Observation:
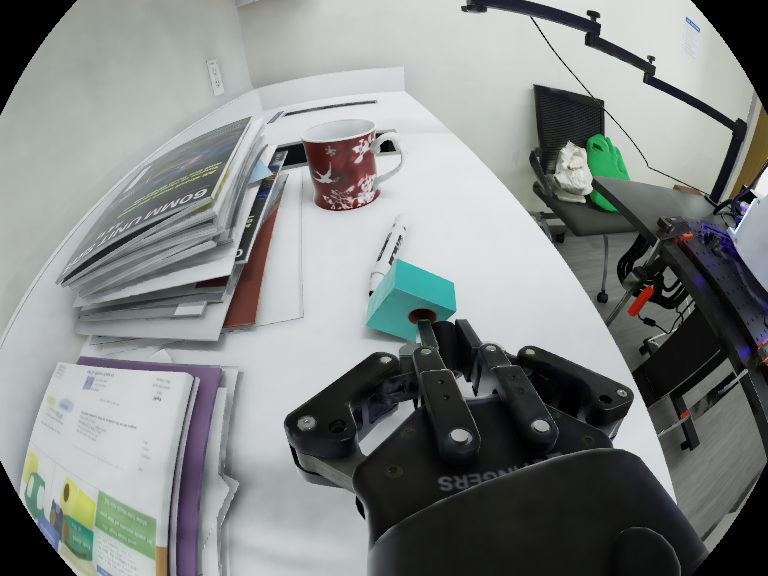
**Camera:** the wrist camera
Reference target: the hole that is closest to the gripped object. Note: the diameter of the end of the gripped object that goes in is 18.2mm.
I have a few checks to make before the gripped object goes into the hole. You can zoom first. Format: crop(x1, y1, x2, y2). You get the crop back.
crop(390, 240, 510, 360)
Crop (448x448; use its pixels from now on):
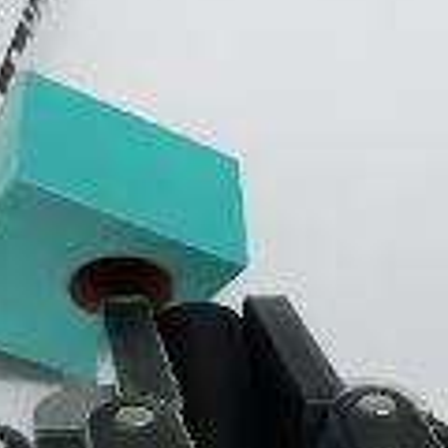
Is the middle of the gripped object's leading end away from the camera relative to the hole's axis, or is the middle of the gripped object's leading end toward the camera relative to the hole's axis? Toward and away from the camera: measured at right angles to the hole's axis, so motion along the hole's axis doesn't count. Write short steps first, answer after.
Leading end at [192, 326], hole at [121, 288]
Gap along the axis ≈ 11.6 mm
Pushed straight in, it lands at [190, 270]
Its miss has a component of 16.7 px toward the camera
Scale that way ≈ 3.49 px/mm
Offset = 16.7 / 3.49 = 4.8 mm
Answer: Toward
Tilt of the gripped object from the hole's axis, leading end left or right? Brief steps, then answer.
Leading end at [192, 326]
20 mm back along its center line: [206, 436]
If it were straight, that would be at [195, 432]
The difference has a component of 10.8 px right
At about 6.42 px/mm, that's 10.8 / 6.42 = 1.7 mm
Its tail end leans asin(1.7 / 20) = 5° that way, so its leading end points left
Answer: Left
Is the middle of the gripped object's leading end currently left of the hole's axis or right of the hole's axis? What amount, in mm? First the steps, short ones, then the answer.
Leading end at [192, 326], hole at [121, 288]
Gap along the axis ≈ 11.6 mm
Pushed straight in, it lands at [190, 270]
Its miss has a component of 69.2 px right
Scale that way ≈ 5.75 px/mm
Offset = 69.2 / 5.75 = 12.0 mm
Answer: Right, 12.0 mm
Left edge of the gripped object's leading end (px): [142, 331]
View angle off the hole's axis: 53°
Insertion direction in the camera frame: [0.09, -0.74, 0.67]
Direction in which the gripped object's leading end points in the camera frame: [-0.01, -0.78, 0.62]
